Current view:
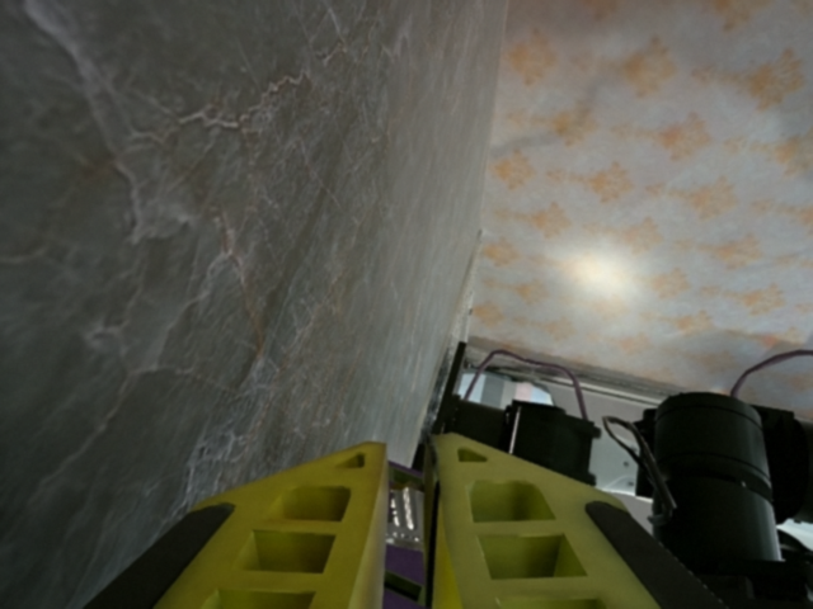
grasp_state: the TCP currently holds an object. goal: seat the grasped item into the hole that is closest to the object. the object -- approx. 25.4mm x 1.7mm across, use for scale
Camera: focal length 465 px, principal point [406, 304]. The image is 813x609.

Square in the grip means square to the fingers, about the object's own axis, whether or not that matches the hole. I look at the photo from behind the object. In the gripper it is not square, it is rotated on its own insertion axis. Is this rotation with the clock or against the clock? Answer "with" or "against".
with
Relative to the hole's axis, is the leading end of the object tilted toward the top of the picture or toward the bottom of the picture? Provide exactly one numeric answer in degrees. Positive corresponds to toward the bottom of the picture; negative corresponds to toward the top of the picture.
-4
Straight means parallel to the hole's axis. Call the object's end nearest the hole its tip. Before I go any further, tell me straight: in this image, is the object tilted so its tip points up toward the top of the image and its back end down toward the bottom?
Yes
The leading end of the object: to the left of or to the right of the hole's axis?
Right
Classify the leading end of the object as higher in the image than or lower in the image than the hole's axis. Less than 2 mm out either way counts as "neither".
Lower
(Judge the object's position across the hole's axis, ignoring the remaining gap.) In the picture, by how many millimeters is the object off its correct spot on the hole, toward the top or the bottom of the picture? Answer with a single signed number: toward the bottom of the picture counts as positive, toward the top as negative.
+6.4 mm
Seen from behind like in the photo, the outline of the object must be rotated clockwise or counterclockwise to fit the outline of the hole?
clockwise
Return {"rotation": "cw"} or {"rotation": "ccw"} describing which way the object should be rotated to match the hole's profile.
{"rotation": "cw"}
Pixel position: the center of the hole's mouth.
[385, 578]
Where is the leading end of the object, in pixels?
[413, 546]
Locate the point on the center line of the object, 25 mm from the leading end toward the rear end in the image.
[412, 521]
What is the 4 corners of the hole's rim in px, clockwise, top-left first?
[354, 556], [422, 587], [417, 602], [348, 570]
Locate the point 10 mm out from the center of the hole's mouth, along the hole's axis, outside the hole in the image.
[383, 571]
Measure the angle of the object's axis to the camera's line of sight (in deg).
12
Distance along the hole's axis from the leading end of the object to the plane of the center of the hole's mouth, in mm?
Unclear when looking along the axis: roughly 52 to 74 mm. A side view would help.
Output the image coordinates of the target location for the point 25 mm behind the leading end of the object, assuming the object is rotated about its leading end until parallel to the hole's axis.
[413, 514]
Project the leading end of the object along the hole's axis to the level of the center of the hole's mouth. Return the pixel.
[414, 597]
